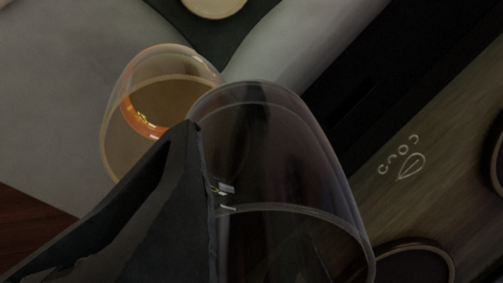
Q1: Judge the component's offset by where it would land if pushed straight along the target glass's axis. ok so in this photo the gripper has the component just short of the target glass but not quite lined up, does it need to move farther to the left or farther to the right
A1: farther to the left
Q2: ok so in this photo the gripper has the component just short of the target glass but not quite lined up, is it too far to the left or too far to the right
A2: too far to the right
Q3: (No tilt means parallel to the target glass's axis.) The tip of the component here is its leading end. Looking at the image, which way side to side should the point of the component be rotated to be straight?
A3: Left
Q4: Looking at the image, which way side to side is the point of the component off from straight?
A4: Right
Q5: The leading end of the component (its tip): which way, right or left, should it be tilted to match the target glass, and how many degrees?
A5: Left, 12°
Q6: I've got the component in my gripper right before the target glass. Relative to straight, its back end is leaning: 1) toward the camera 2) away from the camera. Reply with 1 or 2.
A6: 2
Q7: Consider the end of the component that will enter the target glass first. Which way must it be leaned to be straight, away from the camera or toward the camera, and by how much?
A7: Away from the camera, 6°
